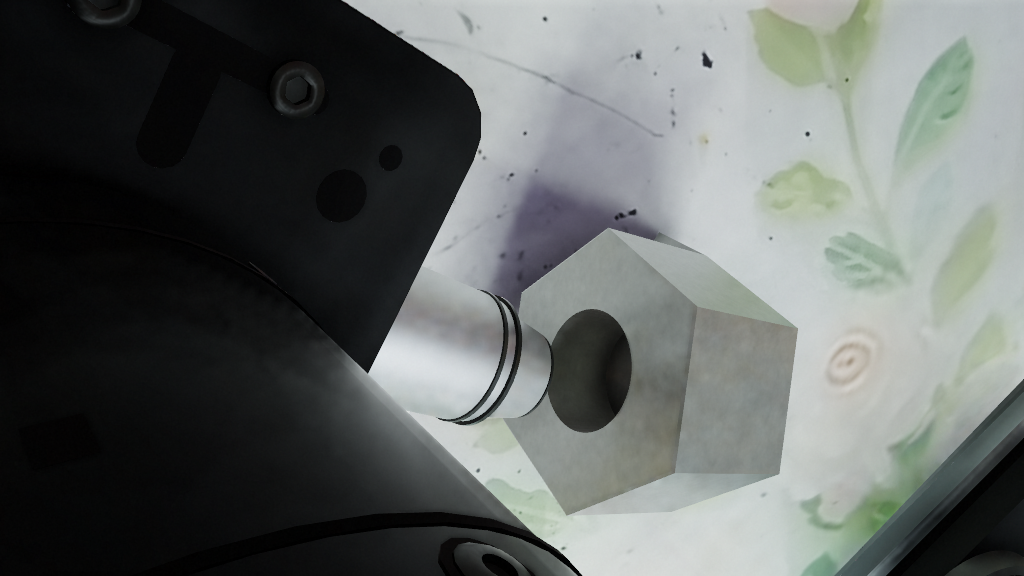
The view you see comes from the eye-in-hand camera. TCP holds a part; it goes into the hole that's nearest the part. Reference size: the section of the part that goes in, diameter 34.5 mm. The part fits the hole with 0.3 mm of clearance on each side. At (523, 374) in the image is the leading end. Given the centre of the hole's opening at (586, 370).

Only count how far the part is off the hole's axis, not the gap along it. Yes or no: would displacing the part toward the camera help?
Yes

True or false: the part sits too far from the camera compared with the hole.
True

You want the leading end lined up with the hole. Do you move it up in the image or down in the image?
up

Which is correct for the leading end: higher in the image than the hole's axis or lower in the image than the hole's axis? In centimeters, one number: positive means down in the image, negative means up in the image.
0.31

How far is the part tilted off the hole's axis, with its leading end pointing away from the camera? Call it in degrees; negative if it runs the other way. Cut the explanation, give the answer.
0.8
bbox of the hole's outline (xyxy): [546, 308, 631, 432]
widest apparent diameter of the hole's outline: 124 px
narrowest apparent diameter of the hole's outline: 85 px
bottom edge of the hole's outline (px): (579, 432)
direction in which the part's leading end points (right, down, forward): [0.75, 0.31, 0.59]
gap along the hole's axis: 2.06 cm
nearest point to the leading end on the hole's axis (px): (530, 363)
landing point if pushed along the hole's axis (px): (579, 380)
